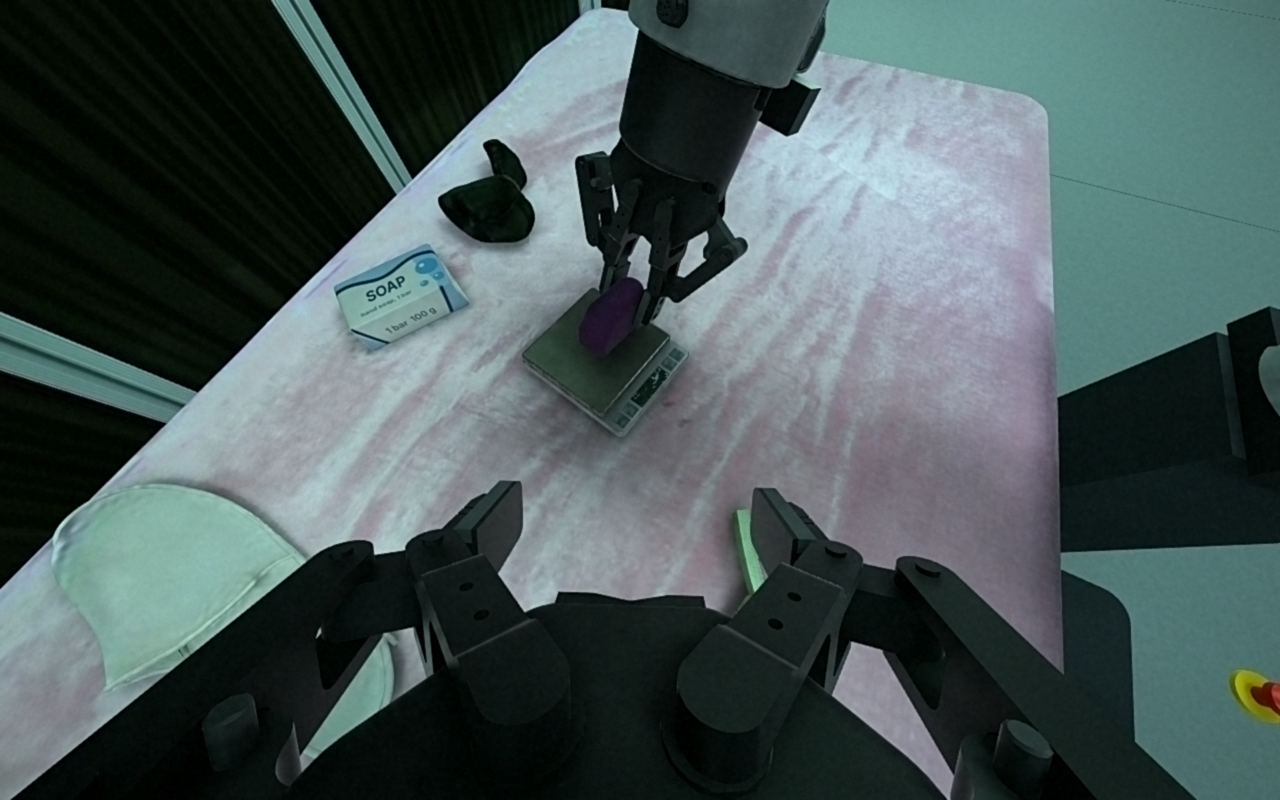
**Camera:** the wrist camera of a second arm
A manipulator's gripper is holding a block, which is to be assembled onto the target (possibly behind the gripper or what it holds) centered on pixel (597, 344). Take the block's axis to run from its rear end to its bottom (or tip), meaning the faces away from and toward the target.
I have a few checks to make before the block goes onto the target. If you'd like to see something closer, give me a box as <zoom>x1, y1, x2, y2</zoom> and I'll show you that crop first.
<zoom>490, 130, 840, 480</zoom>
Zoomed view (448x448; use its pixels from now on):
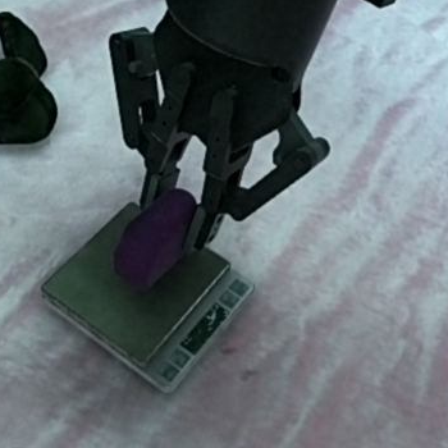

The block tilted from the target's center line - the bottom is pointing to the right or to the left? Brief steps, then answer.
Bottom at (157, 252)
30 mm back along its center line: (161, 223)
If it were straight, that would be at (154, 224)
The difference has a component of 6.9 px to the right
At about 1.61 px/mm, that's 6.9 / 1.61 = 4.3 mm
Its rear end leans asin(4.3 / 30) = 8° that way, so its bottom points to the left
=> left

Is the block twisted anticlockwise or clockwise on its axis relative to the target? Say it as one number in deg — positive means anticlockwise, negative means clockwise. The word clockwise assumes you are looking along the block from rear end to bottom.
-1

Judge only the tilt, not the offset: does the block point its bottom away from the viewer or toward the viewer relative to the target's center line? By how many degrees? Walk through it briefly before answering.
Bottom at (157, 252)
30 mm back along its center line: (161, 223)
If it were straight, that would be at (154, 224)
The difference has a component of 0.3 px away from the viewer
At about 1.3 px/mm, that's 0.3 / 1.3 = 0.2 mm
Its rear end leans asin(0.2 / 30) = 0° that way
=> 0 degrees

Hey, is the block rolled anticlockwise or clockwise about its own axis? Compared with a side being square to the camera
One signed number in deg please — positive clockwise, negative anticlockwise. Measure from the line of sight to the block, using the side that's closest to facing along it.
34

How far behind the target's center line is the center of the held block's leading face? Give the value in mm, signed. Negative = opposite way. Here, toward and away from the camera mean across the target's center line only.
5.6

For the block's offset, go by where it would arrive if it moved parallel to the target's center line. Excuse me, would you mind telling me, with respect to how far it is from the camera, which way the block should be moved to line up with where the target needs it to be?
Nearer the camera

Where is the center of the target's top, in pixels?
(137, 274)

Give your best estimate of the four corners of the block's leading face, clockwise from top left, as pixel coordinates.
(110, 269), (171, 215), (201, 237), (142, 294)

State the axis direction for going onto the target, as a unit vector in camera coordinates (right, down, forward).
[0.00, 0.41, 0.91]

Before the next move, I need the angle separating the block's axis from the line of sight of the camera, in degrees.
37 degrees

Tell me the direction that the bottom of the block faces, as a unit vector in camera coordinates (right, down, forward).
[-0.14, 0.44, 0.89]

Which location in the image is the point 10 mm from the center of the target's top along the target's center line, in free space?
(135, 266)

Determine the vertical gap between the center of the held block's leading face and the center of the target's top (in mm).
14.7 mm

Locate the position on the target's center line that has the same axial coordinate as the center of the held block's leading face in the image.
(134, 263)

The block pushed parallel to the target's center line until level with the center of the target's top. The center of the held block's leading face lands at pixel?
(158, 265)
